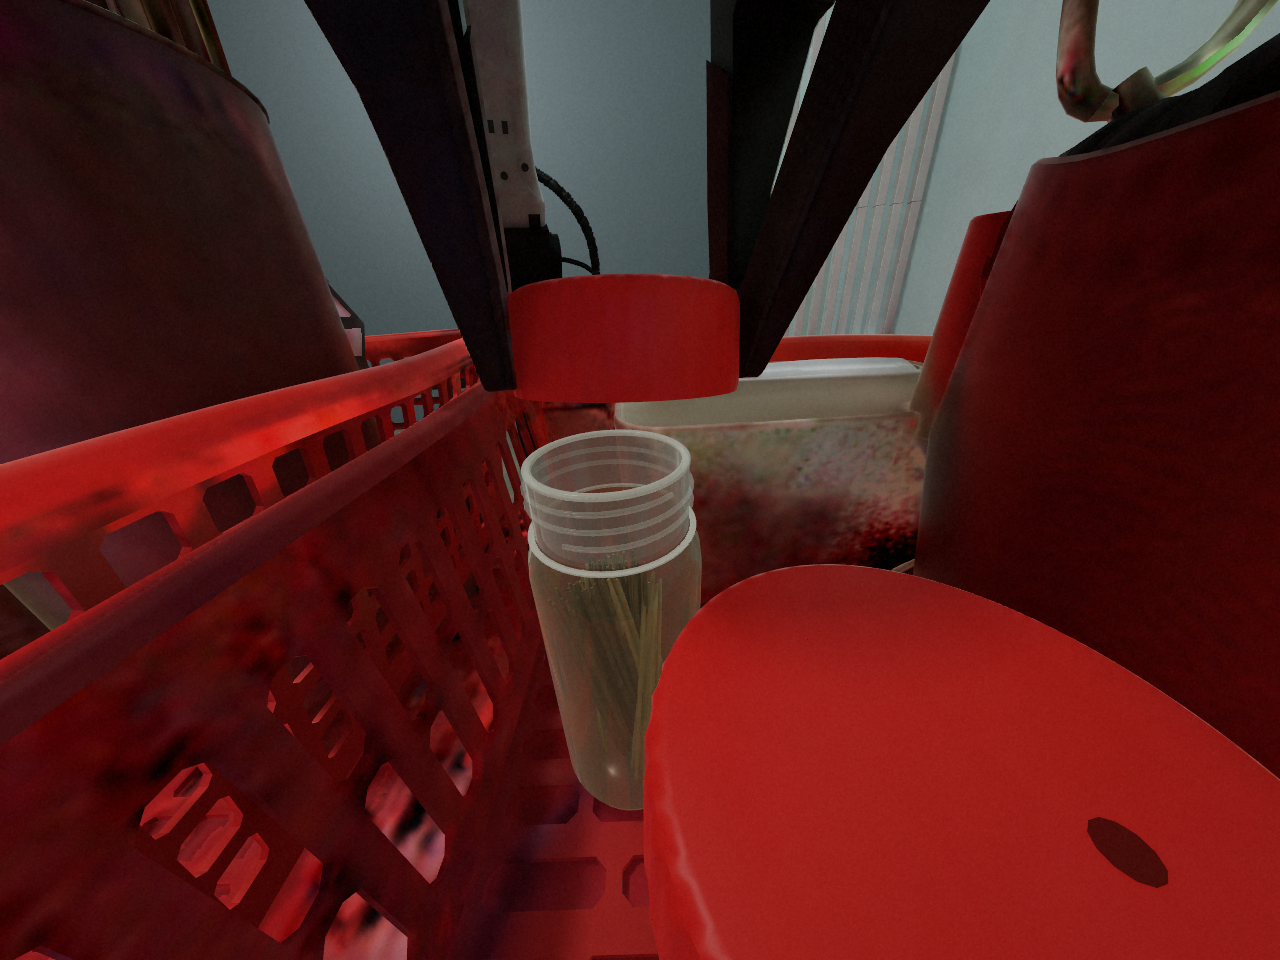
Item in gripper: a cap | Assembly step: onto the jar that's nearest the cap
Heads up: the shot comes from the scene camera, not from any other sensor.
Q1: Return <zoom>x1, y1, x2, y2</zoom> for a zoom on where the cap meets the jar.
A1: <zoom>390, 160, 800, 570</zoom>
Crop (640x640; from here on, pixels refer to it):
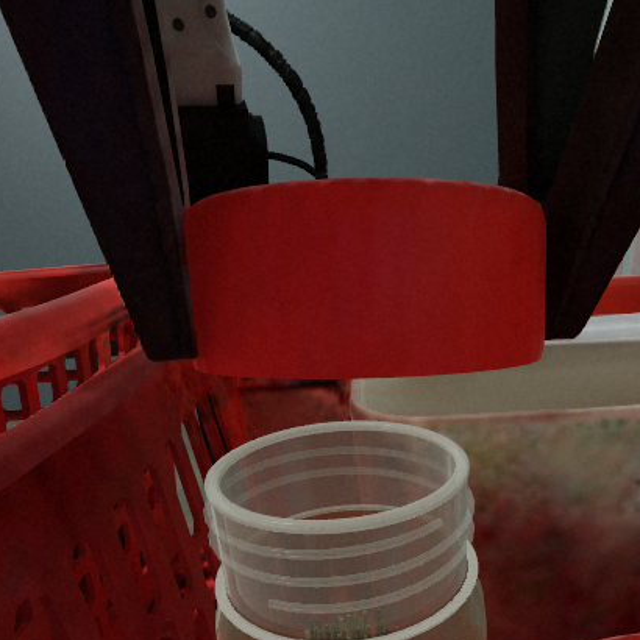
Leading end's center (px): [368, 358]
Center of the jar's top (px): [337, 461]
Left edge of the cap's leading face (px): [196, 363]
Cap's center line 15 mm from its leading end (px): [364, 228]
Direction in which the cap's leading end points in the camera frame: [0.02, 0.95, 0.32]
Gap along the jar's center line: 12.7 mm
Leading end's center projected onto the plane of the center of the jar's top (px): [374, 451]
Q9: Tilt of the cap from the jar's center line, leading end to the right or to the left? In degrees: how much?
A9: Left, 2°
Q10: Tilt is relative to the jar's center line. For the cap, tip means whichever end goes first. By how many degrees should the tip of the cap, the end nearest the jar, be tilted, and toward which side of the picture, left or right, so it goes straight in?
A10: 2° to the right
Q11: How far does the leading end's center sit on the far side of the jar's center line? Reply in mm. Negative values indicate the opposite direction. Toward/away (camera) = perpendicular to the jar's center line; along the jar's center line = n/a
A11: 2.7
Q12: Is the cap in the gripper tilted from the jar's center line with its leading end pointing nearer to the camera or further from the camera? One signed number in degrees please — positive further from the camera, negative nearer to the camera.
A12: -8
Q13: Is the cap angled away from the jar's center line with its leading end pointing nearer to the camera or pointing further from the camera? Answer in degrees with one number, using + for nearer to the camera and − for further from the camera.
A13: 8
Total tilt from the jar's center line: 8°
